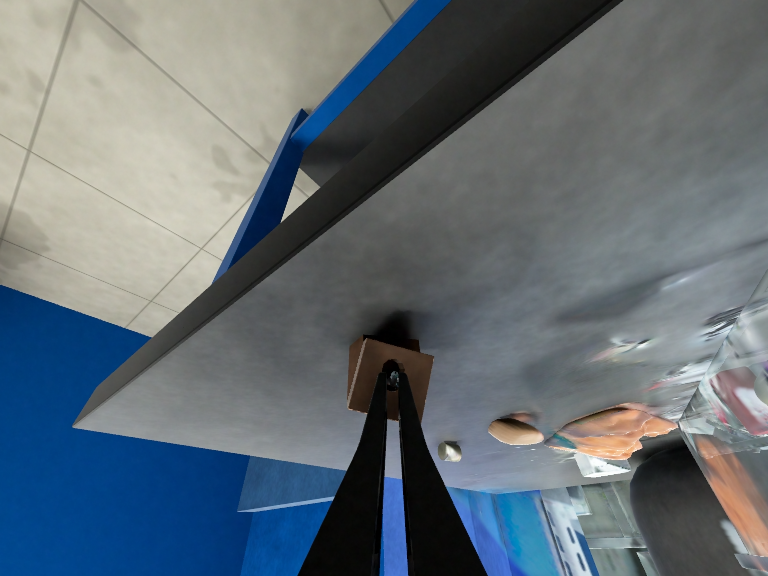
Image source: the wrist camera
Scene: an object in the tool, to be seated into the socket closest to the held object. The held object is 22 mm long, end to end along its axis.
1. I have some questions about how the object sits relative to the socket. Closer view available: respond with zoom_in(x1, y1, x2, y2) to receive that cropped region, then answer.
zoom_in(320, 350, 420, 450)
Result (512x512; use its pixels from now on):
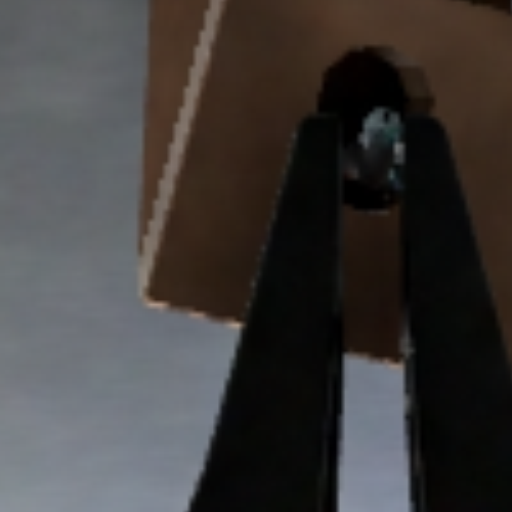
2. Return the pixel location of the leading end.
(371, 176)
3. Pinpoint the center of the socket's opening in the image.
(376, 103)
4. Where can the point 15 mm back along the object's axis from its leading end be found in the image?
(379, 145)
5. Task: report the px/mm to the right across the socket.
10.3
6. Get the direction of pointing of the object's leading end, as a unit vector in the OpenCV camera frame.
[-0.02, 0.47, 0.88]
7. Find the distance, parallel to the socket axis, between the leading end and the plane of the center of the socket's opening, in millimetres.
Can't tell exactly when looking along the axis: roughly 0 to 10 mm. A look from the side would settle it.
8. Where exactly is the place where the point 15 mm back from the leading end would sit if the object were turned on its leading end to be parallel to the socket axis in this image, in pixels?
(403, 188)
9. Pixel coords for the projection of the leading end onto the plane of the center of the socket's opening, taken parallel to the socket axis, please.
(359, 172)
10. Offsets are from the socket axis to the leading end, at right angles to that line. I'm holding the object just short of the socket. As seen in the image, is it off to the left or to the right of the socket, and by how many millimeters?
To the left, 1.6 mm
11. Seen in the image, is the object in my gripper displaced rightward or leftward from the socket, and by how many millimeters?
Leftward, 1.6 mm
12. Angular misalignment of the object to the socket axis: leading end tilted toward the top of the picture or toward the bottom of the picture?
down
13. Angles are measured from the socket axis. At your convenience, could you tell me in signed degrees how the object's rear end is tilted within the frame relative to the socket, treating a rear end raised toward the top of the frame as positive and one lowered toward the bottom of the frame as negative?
+13°
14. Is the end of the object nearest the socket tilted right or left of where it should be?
right
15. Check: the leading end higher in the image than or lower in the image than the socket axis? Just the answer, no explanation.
lower
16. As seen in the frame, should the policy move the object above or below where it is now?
Above
